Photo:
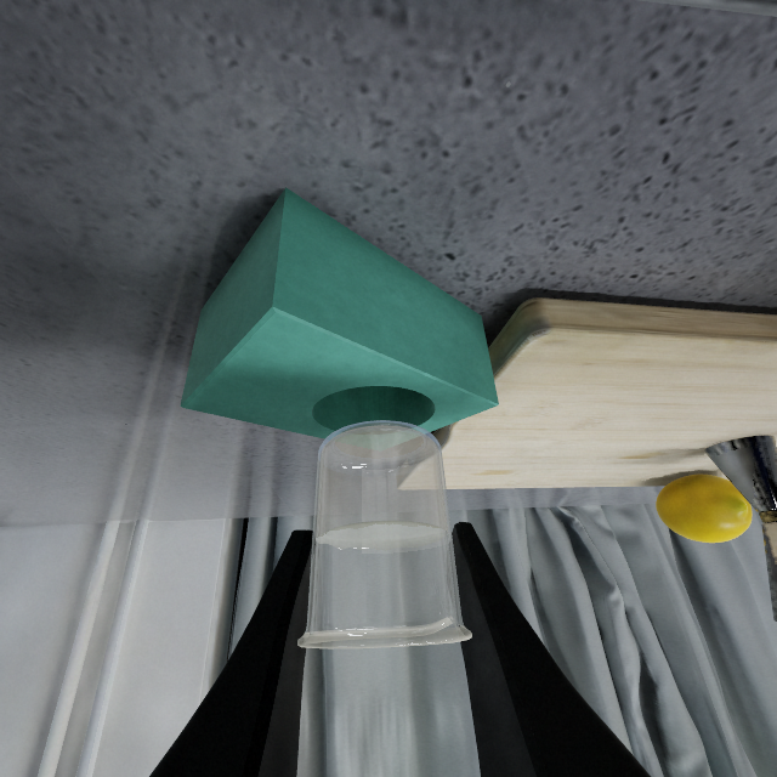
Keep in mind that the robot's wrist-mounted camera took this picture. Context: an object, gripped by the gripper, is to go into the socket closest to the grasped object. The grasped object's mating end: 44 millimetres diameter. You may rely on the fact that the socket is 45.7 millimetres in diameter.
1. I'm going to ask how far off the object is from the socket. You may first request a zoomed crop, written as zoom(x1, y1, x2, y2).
zoom(180, 310, 570, 700)
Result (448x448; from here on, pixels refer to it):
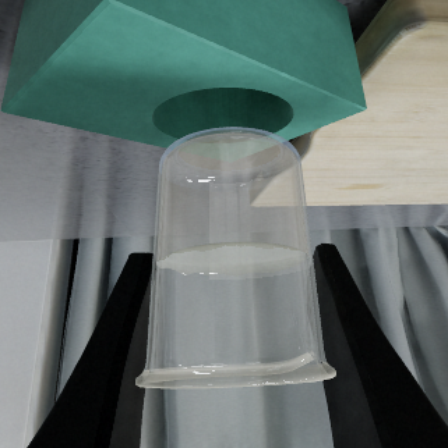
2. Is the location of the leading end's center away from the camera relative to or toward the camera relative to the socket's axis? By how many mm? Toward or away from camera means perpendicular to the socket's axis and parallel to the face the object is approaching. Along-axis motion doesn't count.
Away, 1.6 mm
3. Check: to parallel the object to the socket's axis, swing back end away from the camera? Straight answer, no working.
Yes
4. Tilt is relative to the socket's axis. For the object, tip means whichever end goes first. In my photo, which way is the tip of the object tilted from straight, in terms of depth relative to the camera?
Away from the camera
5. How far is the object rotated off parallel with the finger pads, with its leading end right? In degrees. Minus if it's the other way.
1
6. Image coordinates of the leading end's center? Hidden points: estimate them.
(229, 151)
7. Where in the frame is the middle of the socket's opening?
(223, 119)
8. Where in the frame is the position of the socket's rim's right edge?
(293, 116)
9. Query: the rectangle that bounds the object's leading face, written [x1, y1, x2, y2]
[166, 123, 293, 174]
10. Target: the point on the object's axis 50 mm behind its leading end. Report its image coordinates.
(234, 331)
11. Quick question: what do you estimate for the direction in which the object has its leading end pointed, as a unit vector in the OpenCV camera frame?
[-0.04, -0.85, 0.52]
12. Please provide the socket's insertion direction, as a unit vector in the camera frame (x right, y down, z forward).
[-0.05, -0.89, 0.45]
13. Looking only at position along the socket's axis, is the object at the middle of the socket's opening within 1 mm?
No
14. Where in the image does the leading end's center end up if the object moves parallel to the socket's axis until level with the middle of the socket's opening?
(228, 121)
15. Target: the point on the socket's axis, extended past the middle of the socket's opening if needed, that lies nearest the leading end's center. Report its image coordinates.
(224, 150)
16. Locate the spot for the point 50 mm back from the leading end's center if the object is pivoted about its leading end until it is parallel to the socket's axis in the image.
(237, 331)
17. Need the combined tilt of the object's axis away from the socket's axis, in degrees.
5 degrees
